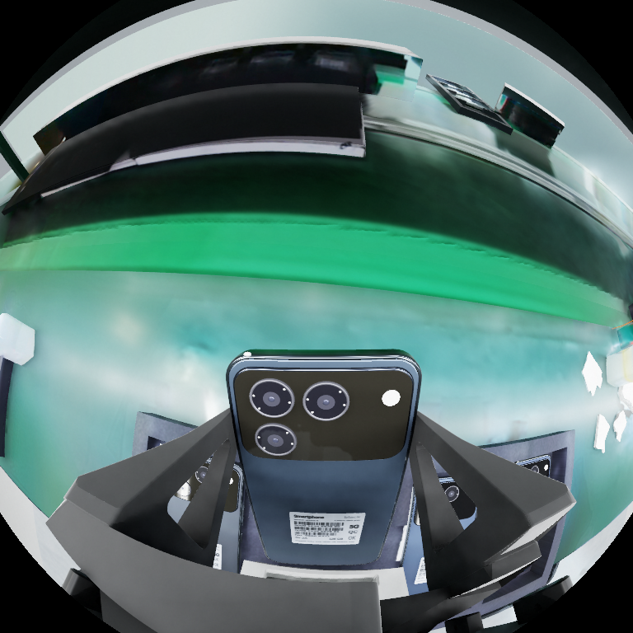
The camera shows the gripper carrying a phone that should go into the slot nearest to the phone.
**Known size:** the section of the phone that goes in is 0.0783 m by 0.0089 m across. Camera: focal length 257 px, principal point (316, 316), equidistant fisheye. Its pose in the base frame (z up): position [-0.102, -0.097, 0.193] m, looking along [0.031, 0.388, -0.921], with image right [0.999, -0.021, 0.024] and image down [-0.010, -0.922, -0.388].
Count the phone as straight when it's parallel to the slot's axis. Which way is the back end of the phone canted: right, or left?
It's canted left.

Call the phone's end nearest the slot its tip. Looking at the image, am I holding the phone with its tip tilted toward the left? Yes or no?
No

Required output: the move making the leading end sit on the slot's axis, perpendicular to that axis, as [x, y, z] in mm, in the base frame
[-0.5, -8.1, 11.9]

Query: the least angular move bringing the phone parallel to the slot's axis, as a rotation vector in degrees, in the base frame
[2, 4, -6]

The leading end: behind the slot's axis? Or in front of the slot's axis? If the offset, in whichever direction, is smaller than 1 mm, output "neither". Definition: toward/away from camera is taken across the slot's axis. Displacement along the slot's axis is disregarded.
behind

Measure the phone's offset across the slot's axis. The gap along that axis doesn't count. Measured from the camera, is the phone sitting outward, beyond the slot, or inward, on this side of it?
Outward
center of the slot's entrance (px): (322, 580)
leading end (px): (323, 561)
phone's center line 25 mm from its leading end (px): (323, 546)
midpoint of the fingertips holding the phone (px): (323, 423)
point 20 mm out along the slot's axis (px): (326, 572)
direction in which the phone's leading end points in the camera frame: [0.02, 0.99, 0.17]
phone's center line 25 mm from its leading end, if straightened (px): (328, 547)
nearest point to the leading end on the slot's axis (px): (323, 577)
